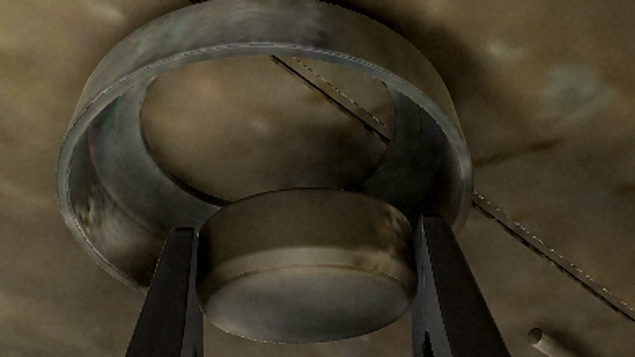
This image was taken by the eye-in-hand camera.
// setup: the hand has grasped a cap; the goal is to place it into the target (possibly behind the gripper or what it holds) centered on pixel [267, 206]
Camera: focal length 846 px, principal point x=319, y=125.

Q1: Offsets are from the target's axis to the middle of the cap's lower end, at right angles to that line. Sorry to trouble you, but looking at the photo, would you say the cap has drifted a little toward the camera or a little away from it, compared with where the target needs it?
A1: away

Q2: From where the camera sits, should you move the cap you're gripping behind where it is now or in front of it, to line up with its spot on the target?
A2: In front

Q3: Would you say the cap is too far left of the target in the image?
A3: No

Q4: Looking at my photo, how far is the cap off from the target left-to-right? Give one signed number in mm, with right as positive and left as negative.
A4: +6 mm

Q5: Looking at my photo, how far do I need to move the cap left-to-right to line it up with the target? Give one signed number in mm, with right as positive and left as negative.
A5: -6 mm

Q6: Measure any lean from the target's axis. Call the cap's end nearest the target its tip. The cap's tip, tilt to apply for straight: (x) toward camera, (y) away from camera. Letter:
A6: y

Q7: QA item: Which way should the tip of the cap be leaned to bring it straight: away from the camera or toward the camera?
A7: The tip should be leaned 12° away from the camera.
